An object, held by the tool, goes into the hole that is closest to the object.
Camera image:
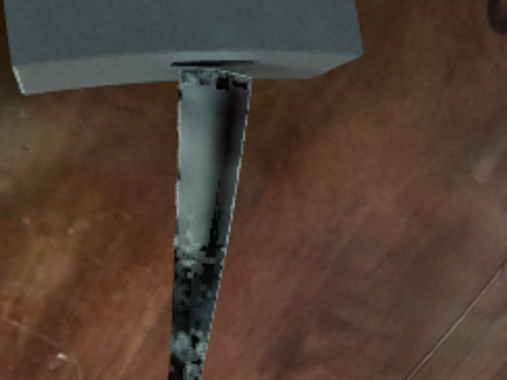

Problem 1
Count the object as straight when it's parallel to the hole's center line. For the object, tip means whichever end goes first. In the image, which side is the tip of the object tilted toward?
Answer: Right
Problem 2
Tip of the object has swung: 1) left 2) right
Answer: 2
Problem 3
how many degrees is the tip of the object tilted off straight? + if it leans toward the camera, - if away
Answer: +8.1°
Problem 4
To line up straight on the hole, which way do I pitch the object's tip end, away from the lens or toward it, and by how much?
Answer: Away from the lens, 8.1°
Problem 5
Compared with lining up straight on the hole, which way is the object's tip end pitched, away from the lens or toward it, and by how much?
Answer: Toward the lens, 8.1°
